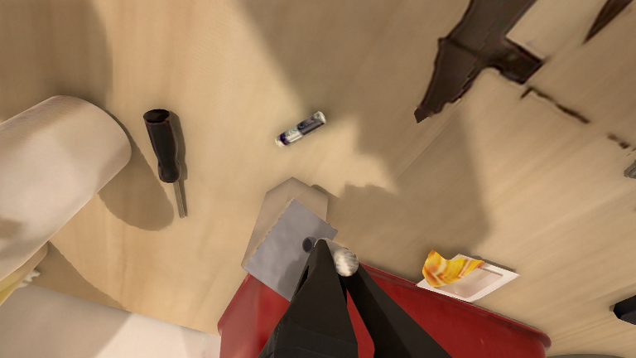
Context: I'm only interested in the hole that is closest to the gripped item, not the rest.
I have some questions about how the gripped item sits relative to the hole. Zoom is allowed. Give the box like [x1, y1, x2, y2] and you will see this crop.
[280, 200, 380, 300]
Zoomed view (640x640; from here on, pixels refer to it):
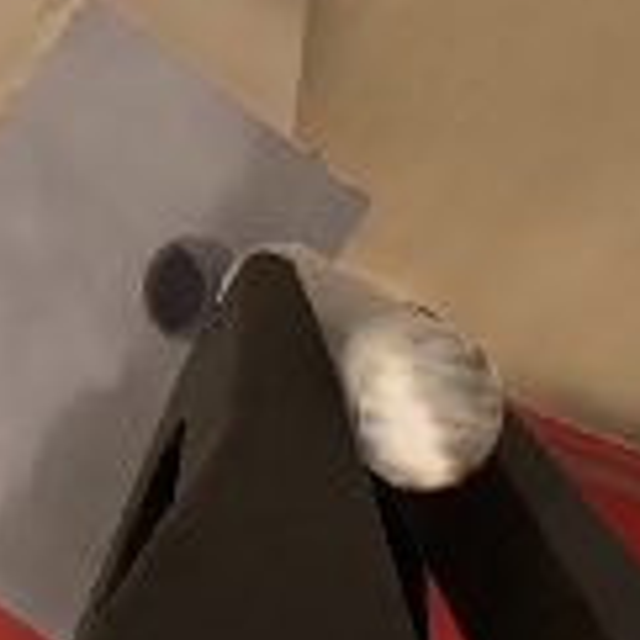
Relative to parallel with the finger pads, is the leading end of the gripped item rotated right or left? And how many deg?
0°
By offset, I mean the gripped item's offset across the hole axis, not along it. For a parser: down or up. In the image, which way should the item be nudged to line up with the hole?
up
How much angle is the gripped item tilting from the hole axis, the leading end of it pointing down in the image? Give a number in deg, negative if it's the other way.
-9
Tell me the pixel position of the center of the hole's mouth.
(193, 288)
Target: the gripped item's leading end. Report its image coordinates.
(273, 299)
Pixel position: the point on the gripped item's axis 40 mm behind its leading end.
(411, 396)
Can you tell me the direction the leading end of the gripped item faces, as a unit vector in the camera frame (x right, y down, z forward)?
[-0.21, 0.07, 0.98]
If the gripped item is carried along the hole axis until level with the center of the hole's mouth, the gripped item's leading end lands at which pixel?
(158, 298)
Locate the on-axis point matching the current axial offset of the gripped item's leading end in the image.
(315, 286)
